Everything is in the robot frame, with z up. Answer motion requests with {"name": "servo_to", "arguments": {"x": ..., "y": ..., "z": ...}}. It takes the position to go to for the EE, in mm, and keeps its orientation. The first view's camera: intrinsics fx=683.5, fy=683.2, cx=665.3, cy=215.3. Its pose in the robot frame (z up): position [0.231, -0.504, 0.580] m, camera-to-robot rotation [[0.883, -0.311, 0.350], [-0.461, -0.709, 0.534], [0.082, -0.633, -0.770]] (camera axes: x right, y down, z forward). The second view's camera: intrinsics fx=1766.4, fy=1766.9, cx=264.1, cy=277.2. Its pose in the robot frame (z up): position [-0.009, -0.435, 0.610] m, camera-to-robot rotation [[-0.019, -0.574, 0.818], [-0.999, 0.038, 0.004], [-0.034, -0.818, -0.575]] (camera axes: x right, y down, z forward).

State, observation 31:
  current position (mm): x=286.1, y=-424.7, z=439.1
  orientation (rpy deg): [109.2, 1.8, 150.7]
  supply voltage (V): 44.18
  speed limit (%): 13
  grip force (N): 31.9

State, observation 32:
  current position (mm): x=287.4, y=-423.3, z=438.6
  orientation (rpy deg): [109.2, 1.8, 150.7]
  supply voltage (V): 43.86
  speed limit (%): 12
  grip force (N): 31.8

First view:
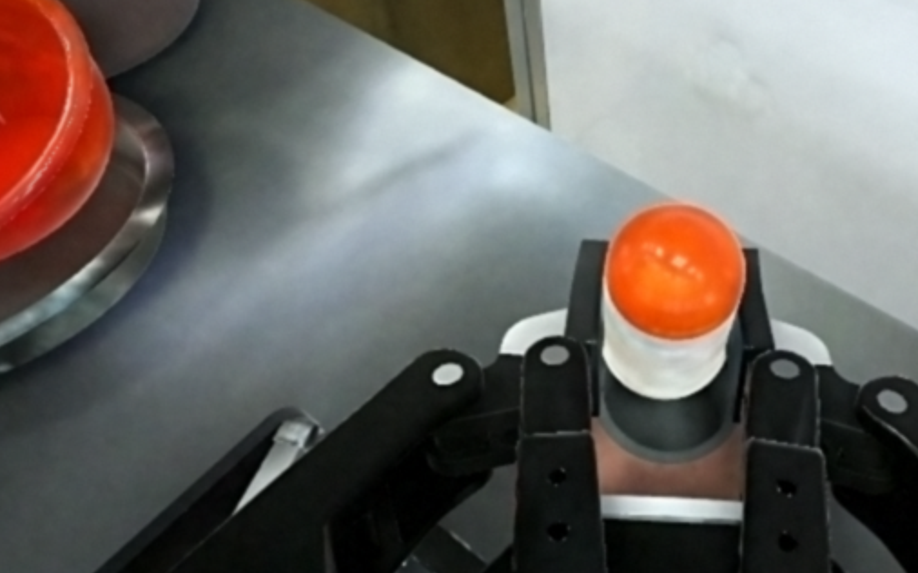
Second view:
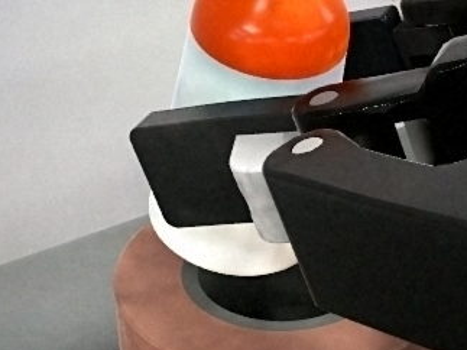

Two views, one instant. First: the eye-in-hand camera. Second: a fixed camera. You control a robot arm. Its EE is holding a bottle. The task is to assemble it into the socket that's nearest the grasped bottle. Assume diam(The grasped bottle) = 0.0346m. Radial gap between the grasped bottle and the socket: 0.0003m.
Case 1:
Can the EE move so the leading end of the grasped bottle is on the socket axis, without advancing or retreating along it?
{"name": "servo_to", "arguments": {"x": 284.3, "y": -433.1, "z": 438.6}}

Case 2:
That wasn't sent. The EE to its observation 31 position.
{"name": "servo_to", "arguments": {"x": 286.1, "y": -424.7, "z": 439.1}}

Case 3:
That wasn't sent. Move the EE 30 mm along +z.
{"name": "servo_to", "arguments": {"x": 287.4, "y": -423.3, "z": 468.6}}
